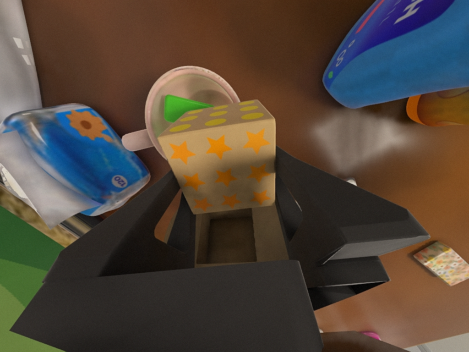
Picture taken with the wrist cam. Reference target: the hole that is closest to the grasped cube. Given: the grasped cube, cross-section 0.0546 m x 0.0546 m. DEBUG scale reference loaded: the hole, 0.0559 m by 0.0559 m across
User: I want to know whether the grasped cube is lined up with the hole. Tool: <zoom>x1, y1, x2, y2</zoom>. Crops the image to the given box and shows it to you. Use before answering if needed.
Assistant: <zoom>130, 70, 410, 350</zoom>
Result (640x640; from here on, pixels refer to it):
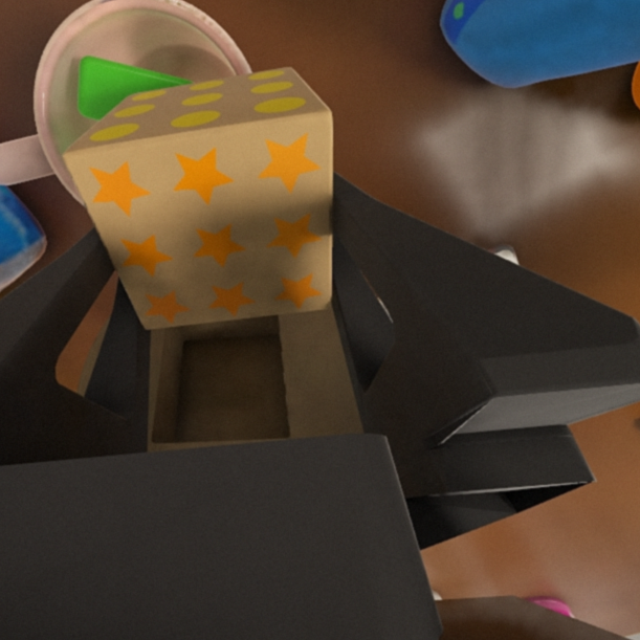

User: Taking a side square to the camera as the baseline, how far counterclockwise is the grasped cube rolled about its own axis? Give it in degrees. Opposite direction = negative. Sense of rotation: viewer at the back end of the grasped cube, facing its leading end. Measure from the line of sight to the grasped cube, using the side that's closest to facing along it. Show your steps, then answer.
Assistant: Across its leading end, its midline runs from (160, 271) to (313, 252)
Square to the camera, that would run from (159, 277) to (311, 246)
So it's rolled about 7° clockwise
Answer: -7

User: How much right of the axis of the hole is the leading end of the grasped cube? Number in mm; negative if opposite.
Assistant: +19.3

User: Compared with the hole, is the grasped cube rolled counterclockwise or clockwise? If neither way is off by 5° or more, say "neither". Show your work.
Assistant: Across its leading end, its midline runs from (160, 271) to (313, 252)
Matched to the hole, that would run from (161, 270) to (314, 253)
So it's rolled about 2° counterclockwise
Answer: neither

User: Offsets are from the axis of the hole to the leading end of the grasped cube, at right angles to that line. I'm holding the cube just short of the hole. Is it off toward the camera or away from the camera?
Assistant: It's off away from the camera.

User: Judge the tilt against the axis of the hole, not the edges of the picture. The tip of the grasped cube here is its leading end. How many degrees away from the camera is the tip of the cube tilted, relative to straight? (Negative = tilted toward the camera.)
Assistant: -16°
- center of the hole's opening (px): (220, 368)
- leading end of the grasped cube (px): (235, 262)
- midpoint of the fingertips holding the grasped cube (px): (223, 193)
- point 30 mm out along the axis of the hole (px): (207, 343)
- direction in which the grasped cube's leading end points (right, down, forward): [0.15, 0.80, 0.57]
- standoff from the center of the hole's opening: 54.3 mm
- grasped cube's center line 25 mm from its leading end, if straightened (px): (224, 213)
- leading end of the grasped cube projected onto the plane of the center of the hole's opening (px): (250, 326)
